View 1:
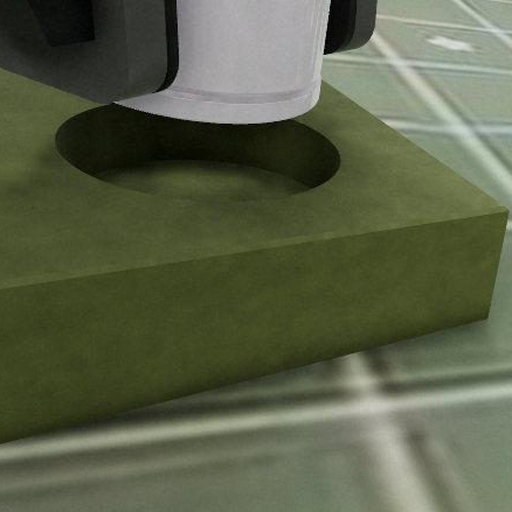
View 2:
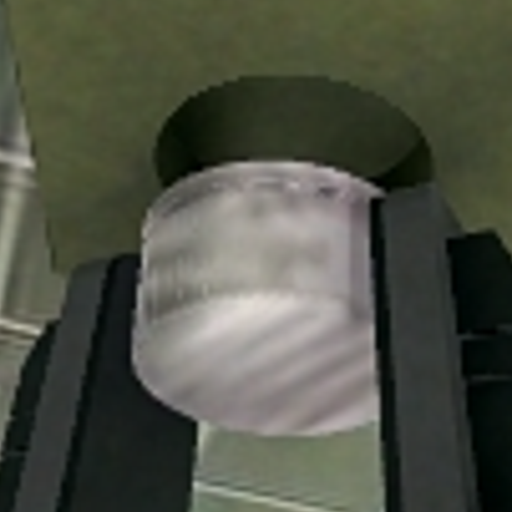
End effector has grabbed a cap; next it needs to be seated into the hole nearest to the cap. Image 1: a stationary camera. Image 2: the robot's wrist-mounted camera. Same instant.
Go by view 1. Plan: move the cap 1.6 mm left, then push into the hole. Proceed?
No. That move goes the wrong way. Swing the cap's rear end 3° left and 2° to the far side, pivoting on its leading end. Shift the cap 1.6 mm right. Then slide it straight in.

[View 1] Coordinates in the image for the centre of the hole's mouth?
(206, 144)

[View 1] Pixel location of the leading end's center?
(192, 72)

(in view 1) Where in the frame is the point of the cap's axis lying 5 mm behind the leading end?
(194, 34)

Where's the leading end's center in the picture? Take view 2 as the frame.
(276, 237)

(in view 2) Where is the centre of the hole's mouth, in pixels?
(291, 170)

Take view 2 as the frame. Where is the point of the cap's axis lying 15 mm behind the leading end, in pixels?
(276, 367)

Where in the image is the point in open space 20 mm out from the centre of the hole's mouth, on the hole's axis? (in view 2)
(287, 321)

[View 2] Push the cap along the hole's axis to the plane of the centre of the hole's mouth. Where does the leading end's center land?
(278, 168)

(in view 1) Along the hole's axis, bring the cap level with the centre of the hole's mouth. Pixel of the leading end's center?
(193, 145)
